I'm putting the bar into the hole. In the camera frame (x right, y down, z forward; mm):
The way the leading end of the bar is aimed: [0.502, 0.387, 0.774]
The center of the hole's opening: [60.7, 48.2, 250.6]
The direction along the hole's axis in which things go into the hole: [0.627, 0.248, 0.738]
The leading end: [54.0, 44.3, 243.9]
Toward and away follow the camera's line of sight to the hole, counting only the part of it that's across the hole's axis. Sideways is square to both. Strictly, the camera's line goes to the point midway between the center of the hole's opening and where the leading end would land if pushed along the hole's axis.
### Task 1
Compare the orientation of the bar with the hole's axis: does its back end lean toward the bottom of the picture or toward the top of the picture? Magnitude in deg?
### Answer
up, 9 deg

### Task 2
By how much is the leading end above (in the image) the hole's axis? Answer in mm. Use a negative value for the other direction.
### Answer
1

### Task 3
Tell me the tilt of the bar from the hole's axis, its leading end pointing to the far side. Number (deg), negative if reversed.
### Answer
6

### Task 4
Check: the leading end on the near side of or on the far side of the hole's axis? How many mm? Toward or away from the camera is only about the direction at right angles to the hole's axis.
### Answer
far side, 1 mm
